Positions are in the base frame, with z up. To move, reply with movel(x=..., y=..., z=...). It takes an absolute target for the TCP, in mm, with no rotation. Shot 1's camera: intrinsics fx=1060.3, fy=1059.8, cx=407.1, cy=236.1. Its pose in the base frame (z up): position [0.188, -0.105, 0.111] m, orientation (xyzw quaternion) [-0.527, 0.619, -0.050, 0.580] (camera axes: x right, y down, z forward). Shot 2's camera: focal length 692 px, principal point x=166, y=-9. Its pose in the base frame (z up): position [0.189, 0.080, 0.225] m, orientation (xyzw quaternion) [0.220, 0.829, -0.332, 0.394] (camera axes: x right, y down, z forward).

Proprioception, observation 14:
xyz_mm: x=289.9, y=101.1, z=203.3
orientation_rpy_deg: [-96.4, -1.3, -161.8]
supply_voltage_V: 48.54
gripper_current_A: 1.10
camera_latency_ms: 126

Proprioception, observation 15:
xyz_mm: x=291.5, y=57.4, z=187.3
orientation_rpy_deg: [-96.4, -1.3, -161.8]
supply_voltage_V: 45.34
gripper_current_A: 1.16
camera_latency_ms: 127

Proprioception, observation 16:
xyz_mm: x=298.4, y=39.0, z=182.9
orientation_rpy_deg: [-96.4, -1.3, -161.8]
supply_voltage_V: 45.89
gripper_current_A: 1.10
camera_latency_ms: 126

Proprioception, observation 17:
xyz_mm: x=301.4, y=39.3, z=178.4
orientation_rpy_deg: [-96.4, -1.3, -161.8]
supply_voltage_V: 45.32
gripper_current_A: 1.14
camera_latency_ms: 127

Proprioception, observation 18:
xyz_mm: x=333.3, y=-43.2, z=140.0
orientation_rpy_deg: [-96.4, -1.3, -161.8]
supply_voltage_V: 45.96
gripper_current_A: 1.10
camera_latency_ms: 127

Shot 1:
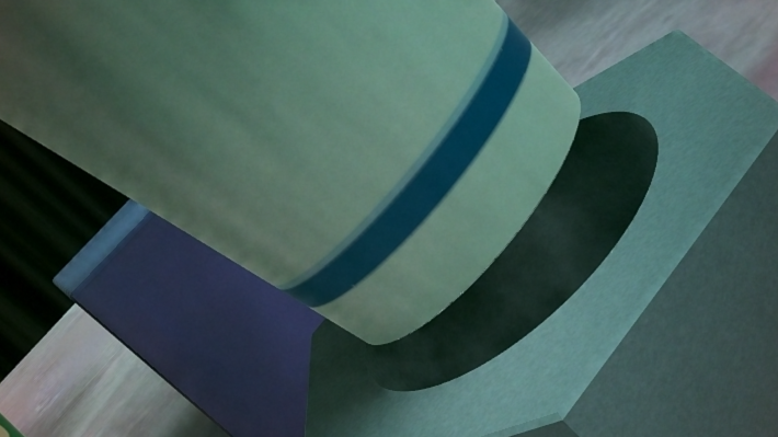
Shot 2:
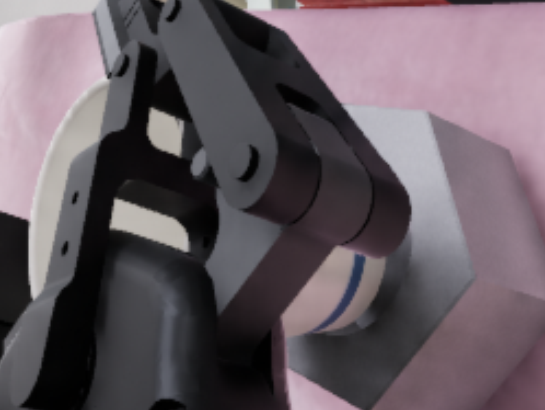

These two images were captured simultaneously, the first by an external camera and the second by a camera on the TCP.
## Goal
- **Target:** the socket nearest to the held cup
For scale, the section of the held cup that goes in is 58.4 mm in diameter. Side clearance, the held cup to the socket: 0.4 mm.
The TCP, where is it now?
x=333.3, y=-43.2, z=140.0
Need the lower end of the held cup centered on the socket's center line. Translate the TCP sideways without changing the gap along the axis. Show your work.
Now at x=333.3, y=-43.2, z=140.0
Move by x=-2.4, y=-2.6, z=0.0
x: 333.3 - 2.4 = 330.9
y: -43.2 - 2.6 = -45.8
z: 140.0 + 0.0 = 140.0
Answer: movel(x=330.9, y=-45.8, z=140.0)
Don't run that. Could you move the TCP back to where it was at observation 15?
movel(x=291.5, y=57.4, z=187.3)
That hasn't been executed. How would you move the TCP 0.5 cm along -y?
movel(x=333.3, y=-48.2, z=140.0)
